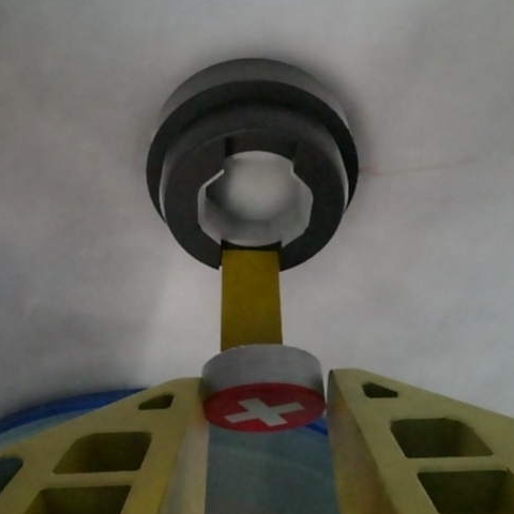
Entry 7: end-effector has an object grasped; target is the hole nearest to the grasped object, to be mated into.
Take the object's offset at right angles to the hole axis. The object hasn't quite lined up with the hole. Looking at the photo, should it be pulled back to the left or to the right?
It should be pulled back to the right.
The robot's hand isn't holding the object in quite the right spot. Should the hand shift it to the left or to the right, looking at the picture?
It should shift it to the right.
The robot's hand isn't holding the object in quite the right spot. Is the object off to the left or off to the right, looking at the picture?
It's off to the left.
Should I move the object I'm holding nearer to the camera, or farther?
I should move it nearer.
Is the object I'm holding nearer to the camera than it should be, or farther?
It's farther than it should be.
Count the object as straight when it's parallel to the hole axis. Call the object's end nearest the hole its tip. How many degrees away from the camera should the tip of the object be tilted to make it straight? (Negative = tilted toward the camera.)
13°
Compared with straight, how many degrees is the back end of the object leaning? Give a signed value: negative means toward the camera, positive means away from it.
+13°
